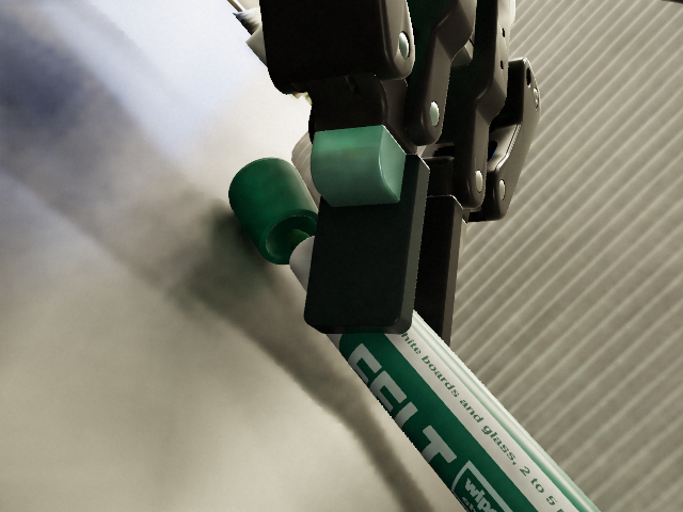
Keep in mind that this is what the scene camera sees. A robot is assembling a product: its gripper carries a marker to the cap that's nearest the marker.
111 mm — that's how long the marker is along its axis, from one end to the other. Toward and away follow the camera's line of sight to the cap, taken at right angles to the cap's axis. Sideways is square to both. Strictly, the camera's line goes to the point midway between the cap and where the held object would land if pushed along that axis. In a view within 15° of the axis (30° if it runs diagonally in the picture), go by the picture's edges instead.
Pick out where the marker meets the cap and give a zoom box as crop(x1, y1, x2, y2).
crop(240, 160, 350, 270)
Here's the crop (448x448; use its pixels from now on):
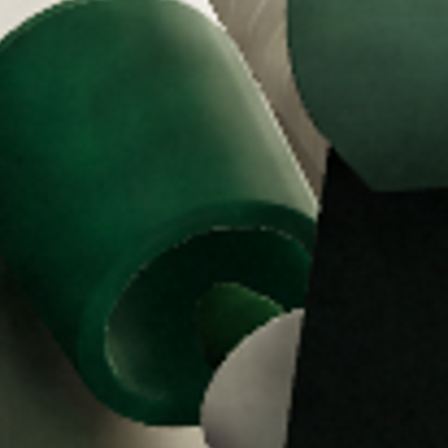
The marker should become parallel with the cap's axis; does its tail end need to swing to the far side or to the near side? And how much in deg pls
Near side, 12 degrees
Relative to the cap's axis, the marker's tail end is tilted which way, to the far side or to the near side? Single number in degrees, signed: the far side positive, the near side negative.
12
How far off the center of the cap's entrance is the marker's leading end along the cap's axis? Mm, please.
3.5 mm
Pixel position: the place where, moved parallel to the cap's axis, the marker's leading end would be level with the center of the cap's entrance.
(194, 269)
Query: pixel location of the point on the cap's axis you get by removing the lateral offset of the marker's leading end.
(236, 352)
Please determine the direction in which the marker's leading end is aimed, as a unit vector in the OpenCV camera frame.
[-0.55, -0.62, 0.55]
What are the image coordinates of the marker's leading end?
(215, 302)
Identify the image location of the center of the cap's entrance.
(215, 319)
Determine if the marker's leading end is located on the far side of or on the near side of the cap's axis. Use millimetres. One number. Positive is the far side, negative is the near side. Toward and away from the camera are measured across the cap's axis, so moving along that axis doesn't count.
-4.1
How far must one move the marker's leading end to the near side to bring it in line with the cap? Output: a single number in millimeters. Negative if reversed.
-4.1
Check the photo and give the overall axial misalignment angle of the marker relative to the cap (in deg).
14 degrees
